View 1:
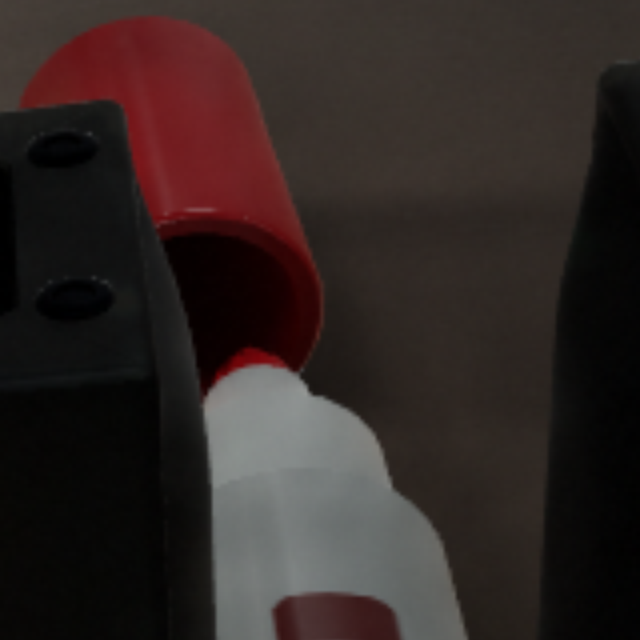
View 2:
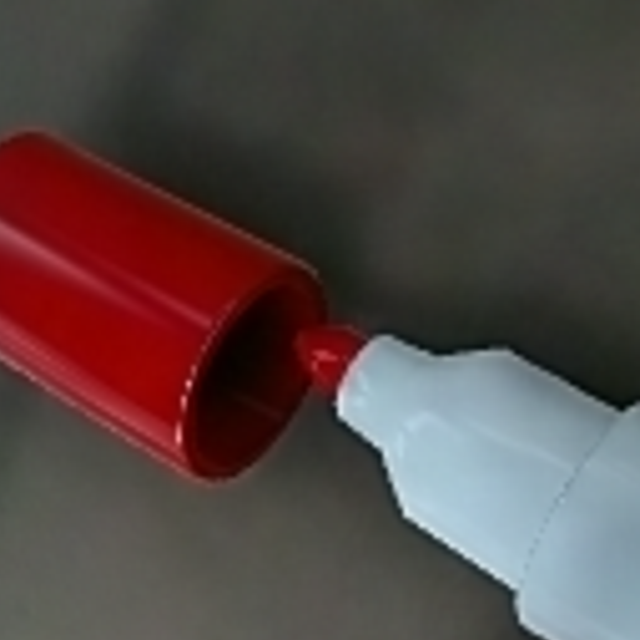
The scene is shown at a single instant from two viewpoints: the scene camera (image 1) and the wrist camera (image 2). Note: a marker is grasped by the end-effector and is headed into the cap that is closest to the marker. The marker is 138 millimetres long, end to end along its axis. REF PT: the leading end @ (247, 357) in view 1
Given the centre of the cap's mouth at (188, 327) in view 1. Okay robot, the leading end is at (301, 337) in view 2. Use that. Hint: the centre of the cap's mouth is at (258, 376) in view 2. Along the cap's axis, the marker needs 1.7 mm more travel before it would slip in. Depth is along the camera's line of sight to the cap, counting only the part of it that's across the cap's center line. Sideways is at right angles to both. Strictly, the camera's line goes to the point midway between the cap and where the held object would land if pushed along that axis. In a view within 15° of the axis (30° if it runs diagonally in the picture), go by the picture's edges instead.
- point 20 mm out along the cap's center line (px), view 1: (237, 509)
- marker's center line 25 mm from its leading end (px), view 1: (289, 594)
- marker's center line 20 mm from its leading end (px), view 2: (531, 479)
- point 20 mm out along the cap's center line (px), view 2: (491, 502)
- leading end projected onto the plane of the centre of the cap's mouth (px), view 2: (283, 327)
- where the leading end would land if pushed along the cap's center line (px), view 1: (243, 344)

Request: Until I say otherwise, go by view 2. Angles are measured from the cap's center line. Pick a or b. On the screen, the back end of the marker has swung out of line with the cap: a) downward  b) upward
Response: a

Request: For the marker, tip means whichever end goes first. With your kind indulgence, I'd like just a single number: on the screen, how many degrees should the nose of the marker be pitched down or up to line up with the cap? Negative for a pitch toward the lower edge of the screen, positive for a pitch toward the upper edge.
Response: -4°
